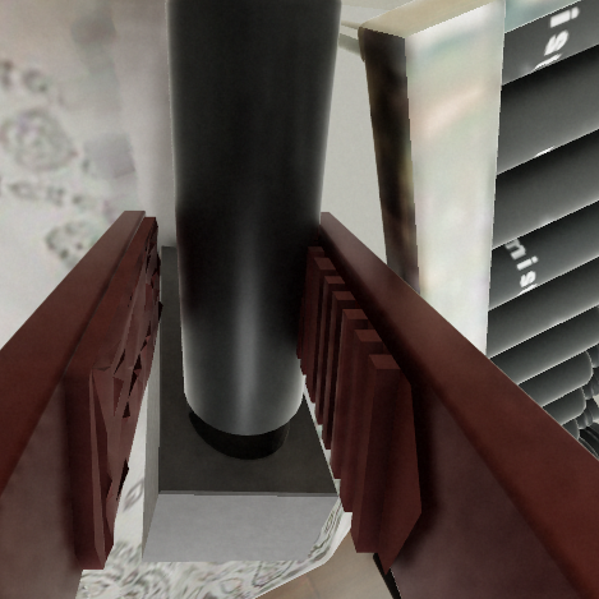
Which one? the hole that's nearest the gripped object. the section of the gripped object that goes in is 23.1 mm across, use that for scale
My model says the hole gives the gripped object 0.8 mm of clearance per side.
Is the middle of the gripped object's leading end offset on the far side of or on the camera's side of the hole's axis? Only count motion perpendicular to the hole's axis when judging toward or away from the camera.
Camera's side
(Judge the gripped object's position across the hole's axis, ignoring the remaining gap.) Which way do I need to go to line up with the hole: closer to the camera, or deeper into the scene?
Deeper into the scene.
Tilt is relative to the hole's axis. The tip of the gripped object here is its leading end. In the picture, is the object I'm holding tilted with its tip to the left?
No
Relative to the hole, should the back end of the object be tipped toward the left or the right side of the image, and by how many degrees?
Toward the right side, 12 degrees
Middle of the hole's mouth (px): (238, 407)
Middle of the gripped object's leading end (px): (243, 387)
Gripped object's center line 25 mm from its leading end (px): (246, 282)
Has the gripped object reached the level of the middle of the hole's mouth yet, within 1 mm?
No
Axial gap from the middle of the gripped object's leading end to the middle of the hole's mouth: 18.1 mm
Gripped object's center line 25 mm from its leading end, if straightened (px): (276, 286)
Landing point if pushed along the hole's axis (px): (223, 446)
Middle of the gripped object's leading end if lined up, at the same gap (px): (257, 351)
